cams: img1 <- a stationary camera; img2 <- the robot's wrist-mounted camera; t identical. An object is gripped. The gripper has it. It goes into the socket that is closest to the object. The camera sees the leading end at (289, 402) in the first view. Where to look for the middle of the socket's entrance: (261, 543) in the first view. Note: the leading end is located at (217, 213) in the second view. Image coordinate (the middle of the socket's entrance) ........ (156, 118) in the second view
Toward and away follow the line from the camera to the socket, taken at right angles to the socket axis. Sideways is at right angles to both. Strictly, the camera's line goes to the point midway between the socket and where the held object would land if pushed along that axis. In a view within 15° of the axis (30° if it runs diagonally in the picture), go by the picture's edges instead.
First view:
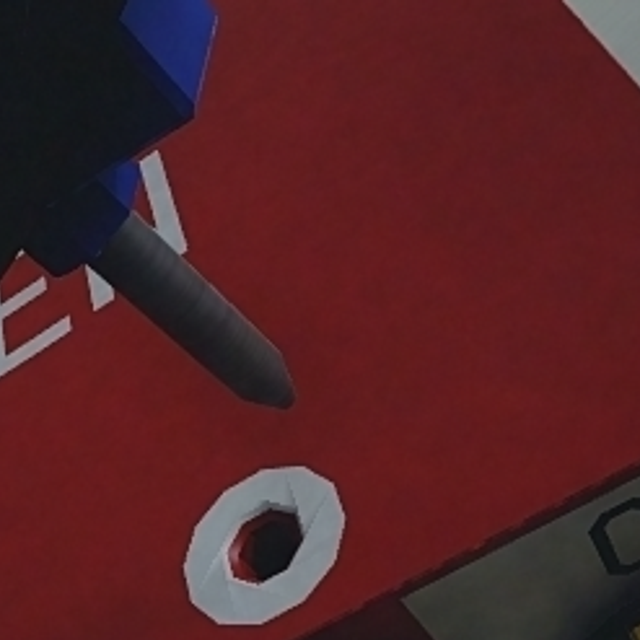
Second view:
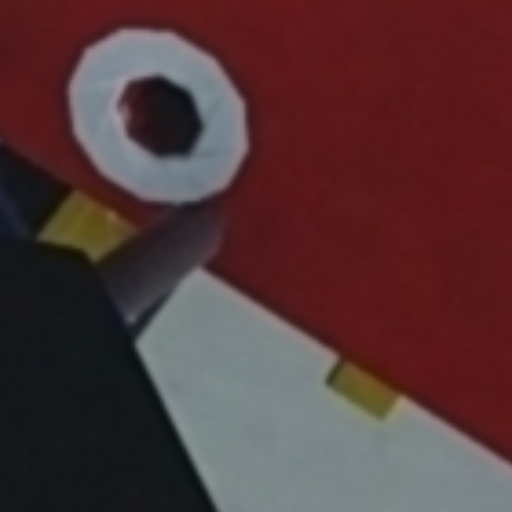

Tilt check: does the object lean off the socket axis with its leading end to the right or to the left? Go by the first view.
Right
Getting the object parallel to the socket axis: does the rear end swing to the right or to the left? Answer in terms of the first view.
Right
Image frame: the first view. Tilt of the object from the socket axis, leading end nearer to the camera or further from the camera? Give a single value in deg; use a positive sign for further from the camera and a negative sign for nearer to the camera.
-6
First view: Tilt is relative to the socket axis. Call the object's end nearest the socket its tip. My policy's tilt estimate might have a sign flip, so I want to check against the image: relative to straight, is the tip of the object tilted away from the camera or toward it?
The tip is tilted toward the camera.
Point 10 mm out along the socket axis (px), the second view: (117, 160)
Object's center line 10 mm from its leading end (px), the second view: (167, 250)
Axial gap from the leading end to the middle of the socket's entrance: 13 mm
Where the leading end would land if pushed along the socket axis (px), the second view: (263, 153)
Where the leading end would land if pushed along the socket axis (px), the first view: (344, 472)
